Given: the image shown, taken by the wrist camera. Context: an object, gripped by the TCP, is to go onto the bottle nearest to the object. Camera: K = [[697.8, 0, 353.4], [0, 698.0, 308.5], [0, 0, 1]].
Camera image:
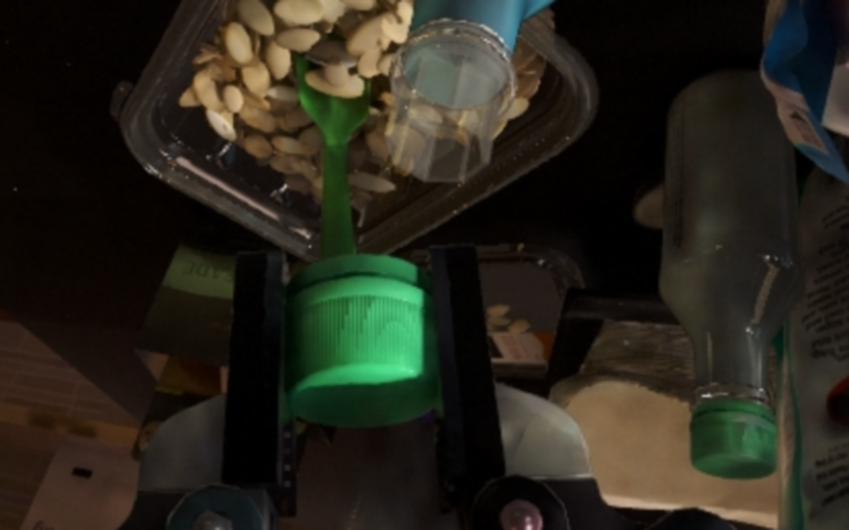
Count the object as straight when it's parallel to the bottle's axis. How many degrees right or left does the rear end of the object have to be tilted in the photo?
15° left.
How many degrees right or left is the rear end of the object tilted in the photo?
15° right.
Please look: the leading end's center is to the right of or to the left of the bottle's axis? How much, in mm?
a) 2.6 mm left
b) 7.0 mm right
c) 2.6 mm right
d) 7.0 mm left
d
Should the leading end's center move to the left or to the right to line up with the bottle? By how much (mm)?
7.0 mm right
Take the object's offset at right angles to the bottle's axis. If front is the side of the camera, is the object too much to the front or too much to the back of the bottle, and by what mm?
Too much to the front, 2.9 mm.
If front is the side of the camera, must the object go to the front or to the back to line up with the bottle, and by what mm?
To the back, 2.9 mm.
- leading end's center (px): x=359, y=294
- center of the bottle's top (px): x=436, y=149
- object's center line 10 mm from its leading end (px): x=361, y=349
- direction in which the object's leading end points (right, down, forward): [-0.03, -0.87, 0.49]
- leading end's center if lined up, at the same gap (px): x=398, y=313
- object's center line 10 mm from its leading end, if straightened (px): x=345, y=348
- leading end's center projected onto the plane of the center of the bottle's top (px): x=403, y=130
